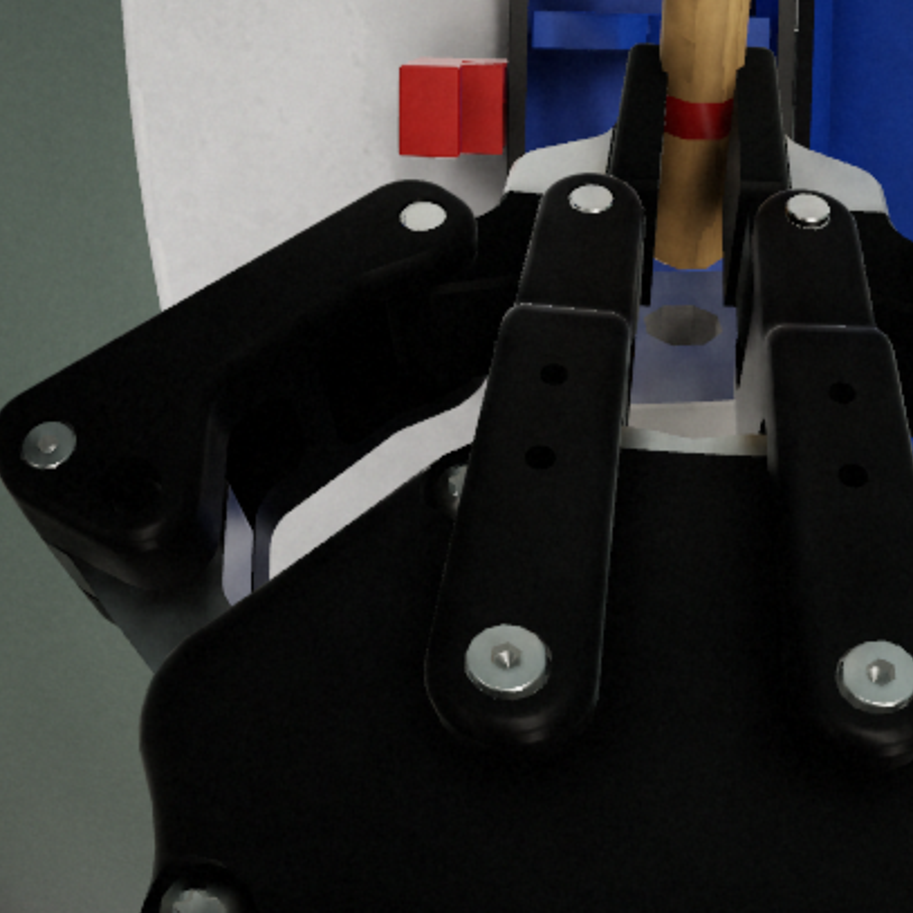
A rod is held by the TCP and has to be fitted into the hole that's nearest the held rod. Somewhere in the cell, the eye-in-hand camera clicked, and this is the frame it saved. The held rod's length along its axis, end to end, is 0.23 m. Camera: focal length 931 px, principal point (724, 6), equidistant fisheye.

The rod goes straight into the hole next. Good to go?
No. Swing the rod's tail end 4° away from the camera, pivoting on its leading end. Move the rod 4.2 mm away from the camera. Then guide it straight in.
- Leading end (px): (686, 252)
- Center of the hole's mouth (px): (683, 324)
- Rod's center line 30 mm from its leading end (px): (699, 80)
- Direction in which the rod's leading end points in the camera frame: [-0.08, 0.96, 0.28]
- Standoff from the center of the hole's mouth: 16.8 mm
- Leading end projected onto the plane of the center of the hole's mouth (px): (681, 337)
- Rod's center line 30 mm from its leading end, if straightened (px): (697, 76)
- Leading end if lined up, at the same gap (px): (688, 240)
